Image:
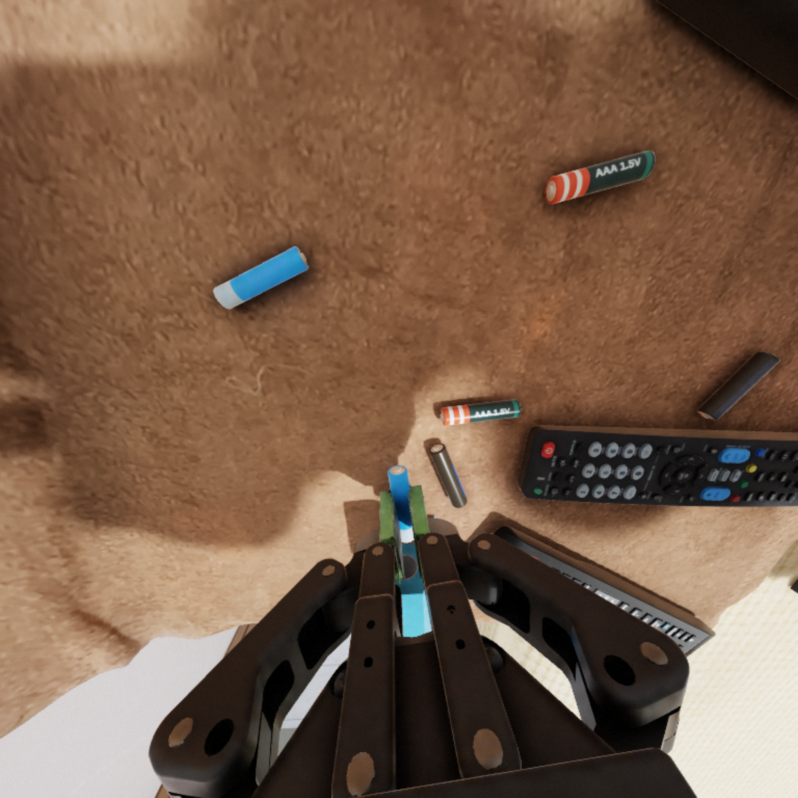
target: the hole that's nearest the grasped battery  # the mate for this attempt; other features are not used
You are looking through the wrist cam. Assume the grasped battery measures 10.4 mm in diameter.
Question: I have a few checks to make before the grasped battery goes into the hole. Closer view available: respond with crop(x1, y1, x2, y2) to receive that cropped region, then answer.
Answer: crop(340, 470, 470, 600)
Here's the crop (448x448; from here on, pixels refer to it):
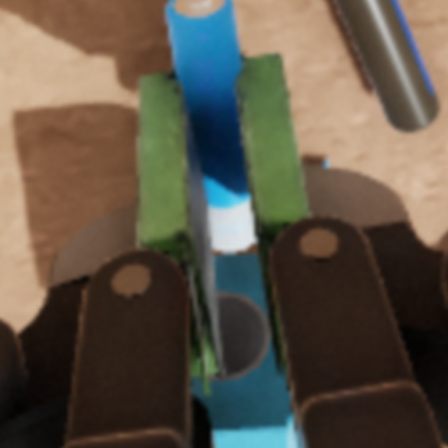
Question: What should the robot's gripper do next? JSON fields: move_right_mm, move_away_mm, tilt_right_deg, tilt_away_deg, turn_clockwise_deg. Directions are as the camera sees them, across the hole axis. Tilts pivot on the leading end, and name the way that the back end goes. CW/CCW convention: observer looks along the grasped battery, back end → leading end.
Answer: {"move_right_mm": -3.0, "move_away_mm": -10.3, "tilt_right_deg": 4, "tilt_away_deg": -2, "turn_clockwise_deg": 0}
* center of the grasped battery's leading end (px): [232, 228]
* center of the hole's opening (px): [221, 334]
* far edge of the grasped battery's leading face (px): [230, 205]
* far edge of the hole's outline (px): [218, 296]
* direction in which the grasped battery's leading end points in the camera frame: [0.13, 0.94, 0.30]
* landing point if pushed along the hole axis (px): [235, 278]
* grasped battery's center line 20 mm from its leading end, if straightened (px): [226, 130]
